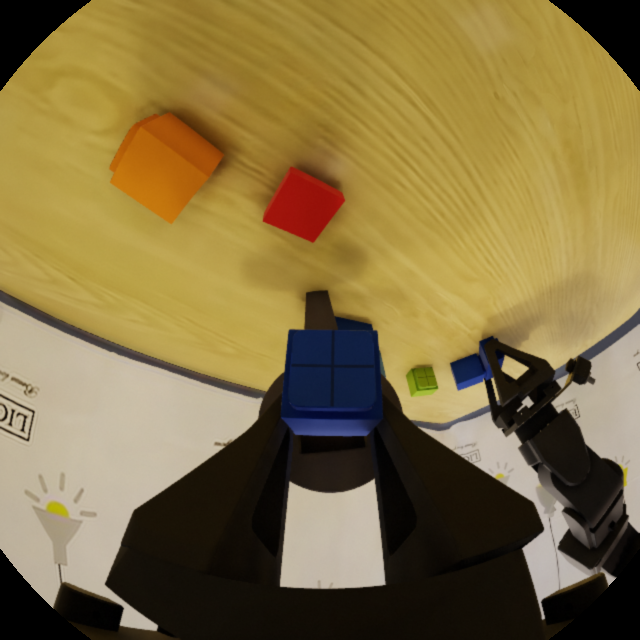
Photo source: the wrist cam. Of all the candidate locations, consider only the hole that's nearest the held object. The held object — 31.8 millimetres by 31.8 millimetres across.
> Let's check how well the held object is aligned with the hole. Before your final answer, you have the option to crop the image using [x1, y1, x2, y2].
[220, 310, 420, 510]
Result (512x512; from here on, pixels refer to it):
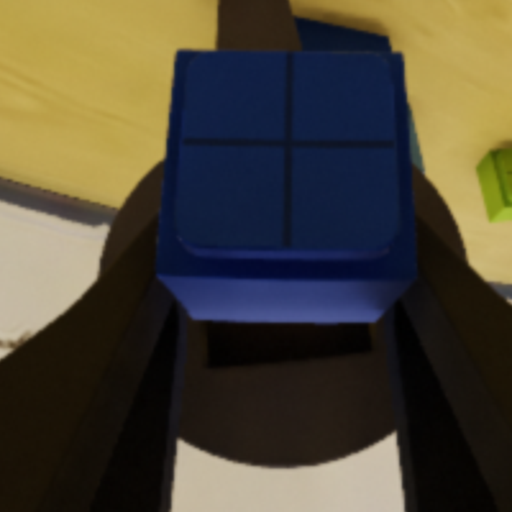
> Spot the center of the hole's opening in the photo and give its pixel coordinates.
(282, 278)
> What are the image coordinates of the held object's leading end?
(286, 235)
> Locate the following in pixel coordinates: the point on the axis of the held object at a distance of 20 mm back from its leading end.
(287, 201)
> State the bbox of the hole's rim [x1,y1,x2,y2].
[193, 192, 379, 368]
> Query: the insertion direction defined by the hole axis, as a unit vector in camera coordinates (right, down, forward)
[0.06, 0.60, 0.80]
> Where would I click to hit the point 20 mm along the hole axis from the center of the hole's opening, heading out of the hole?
(280, 249)
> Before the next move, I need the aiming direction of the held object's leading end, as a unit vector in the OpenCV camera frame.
[0.03, 0.53, 0.85]
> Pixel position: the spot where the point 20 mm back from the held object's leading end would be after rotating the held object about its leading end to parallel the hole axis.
(283, 191)
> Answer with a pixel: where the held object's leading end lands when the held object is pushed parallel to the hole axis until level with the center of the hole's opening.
(288, 278)
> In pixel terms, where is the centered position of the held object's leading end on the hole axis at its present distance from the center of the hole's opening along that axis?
(279, 235)
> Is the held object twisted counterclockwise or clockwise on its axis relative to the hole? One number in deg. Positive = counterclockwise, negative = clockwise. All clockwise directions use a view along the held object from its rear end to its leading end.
-7
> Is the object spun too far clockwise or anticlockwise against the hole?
clockwise
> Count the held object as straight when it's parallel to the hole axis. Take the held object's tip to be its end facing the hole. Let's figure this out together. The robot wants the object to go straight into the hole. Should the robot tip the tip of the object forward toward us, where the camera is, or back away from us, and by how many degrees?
Forward toward us, 5 degrees.
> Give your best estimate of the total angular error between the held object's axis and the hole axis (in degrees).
5
